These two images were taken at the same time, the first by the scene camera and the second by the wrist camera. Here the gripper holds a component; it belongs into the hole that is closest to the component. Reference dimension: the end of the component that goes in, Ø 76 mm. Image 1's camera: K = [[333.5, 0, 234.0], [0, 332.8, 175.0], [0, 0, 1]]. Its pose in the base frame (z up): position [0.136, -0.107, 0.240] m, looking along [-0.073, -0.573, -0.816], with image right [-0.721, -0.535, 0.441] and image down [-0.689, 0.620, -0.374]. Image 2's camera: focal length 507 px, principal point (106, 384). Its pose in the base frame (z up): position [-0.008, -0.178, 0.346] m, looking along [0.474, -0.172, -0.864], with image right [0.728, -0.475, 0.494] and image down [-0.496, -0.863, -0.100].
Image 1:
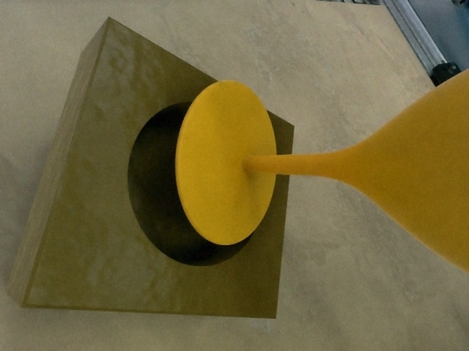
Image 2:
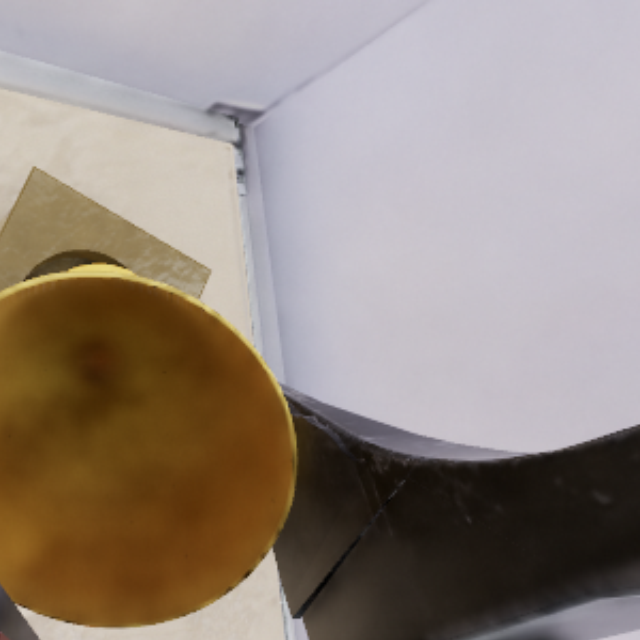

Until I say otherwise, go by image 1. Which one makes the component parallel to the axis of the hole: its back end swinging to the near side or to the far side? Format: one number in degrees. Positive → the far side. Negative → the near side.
-11
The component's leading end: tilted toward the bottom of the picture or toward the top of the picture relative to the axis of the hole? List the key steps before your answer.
Leading end at (233, 163)
50 mm back along its center line: (337, 165)
If it were straight, that would be at (322, 141)
The difference has a component of 26.8 px toward the bottom of the picture
At about 2.68 px/mm, that's 26.8 / 2.68 = 10.0 mm
Its back end leans asin(10.0 / 50) = 12° that way, so its leading end points toward the top of the picture
=> Up
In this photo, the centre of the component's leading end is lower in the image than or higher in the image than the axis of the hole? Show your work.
Leading end at (233, 163), hole at (206, 181)
Gap along the axis ≈ 12.6 mm
Pushed straight in, it lands at (216, 167)
Its miss has a component of 11.9 px toward the top of the picture
Scale that way ≈ 2.03 px/mm
Offset = 11.9 / 2.03 = 5.9 mm
=> Higher
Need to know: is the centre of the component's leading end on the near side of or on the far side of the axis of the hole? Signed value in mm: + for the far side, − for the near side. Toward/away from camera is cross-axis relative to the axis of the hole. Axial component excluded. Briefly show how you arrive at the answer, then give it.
Leading end at (233, 163), hole at (206, 181)
Gap along the axis ≈ 12.6 mm
Pushed straight in, it lands at (216, 167)
Its miss has a component of 13.1 px to the far side
Scale that way ≈ 1.61 px/mm
Offset = 13.1 / 1.61 = 8.1 mm
=> +8.1
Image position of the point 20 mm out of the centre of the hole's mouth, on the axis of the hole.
(233, 176)
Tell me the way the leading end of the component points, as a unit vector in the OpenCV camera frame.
[-0.81, -0.04, 0.59]
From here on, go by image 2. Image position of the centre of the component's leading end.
(98, 336)
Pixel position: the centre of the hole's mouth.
(83, 322)
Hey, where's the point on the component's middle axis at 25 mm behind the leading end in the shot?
(99, 345)
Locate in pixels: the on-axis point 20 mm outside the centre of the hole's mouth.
(90, 320)
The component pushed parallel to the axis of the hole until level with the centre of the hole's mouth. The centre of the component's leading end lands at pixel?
(93, 337)
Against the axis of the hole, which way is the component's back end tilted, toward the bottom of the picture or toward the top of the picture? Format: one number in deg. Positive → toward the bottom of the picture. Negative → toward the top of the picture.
+11
